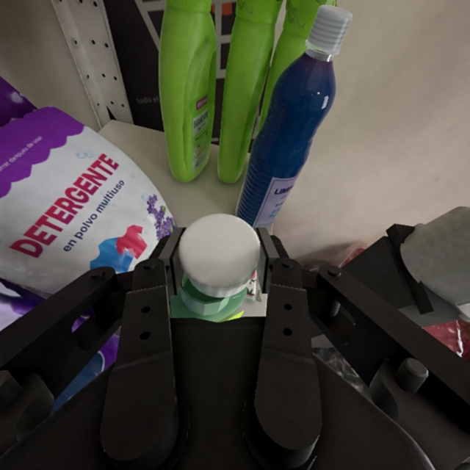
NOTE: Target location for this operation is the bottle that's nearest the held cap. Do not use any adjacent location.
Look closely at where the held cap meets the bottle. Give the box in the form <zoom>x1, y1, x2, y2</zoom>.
<zoom>150, 200, 290, 340</zoom>
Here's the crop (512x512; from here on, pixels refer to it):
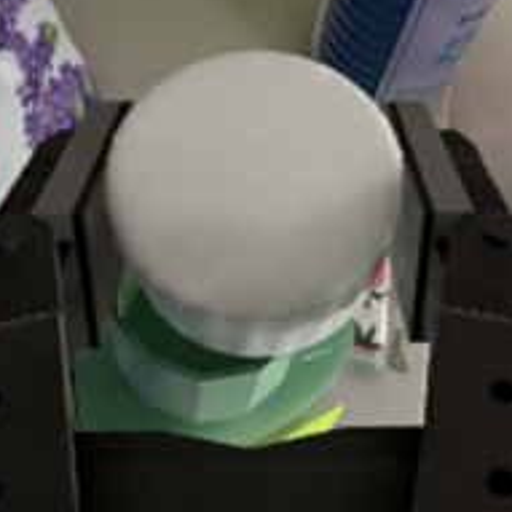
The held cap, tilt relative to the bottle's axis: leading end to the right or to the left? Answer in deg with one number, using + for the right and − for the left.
4
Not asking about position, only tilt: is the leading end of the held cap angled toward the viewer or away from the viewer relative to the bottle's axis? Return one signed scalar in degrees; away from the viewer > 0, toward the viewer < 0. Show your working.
If it were straight, the held cap would be seen about 26° from end-on
It's seen about 15° from end-on
Its top leans 26 - 15 = 11° toward the viewer, so its leading end points away from the viewer
Final answer: 11
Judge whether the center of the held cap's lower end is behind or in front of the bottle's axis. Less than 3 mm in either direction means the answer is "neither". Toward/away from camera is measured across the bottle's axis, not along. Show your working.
Leading end at (259, 237), bottle at (213, 275)
Gap along the axis ≈ 6.2 mm
Pushed straight on, it lands at (255, 252)
Its miss has a component of 28.9 px away from the viewer
Scale that way ≈ 5.13 px/mm
Offset = 28.9 / 5.13 = 5.6 mm
Final answer: Behind
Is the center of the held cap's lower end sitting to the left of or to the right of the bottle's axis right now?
Right
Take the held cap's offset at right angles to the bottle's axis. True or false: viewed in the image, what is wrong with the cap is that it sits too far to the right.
True
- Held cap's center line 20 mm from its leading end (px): (258, 203)
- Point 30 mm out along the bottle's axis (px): (222, 194)
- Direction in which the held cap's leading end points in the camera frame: [-0.06, 0.40, 0.92]
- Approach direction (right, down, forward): [-0.15, 0.55, 0.82]
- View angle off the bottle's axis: 23 deg
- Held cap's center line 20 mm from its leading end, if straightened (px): (271, 182)
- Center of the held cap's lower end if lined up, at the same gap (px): (214, 260)
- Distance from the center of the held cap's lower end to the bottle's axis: 9.0 mm
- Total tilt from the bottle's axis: 12 deg
